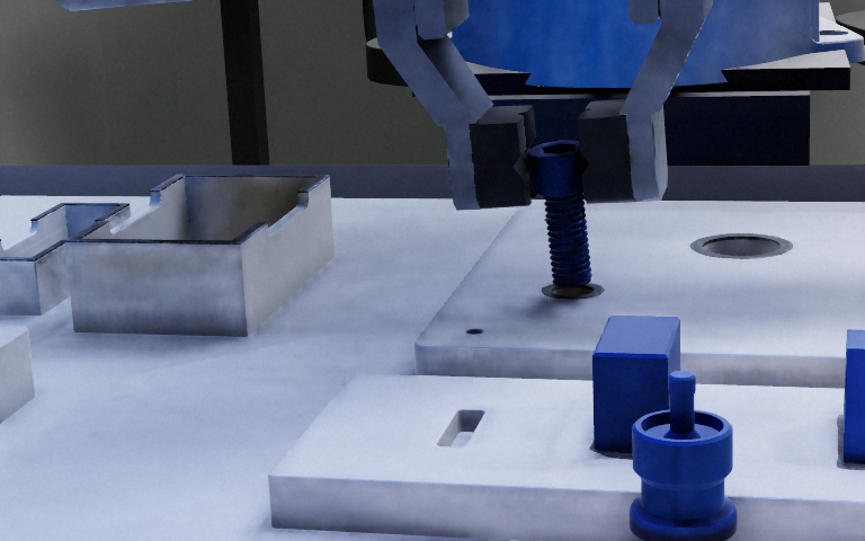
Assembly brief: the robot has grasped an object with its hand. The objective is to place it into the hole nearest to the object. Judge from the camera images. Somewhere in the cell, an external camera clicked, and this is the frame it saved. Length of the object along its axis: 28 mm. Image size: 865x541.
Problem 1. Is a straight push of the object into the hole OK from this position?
Not yet. Tilt the object's tail end 4° right and 4° to the far side, pivoting on its bottom. Shift the object 4.1 mm to the far side. Then guide it straight in.
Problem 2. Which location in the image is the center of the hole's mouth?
(572, 290)
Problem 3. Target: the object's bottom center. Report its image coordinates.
(572, 281)
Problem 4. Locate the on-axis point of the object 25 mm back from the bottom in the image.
(560, 162)
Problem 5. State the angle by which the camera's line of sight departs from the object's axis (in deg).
70°
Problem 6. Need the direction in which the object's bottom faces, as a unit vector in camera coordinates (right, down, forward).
[0.12, 0.94, 0.33]
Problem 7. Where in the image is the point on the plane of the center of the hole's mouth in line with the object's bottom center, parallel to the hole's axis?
(572, 295)
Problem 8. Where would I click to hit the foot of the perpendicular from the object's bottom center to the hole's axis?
(572, 275)
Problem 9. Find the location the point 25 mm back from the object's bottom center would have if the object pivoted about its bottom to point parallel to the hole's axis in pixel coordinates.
(569, 160)
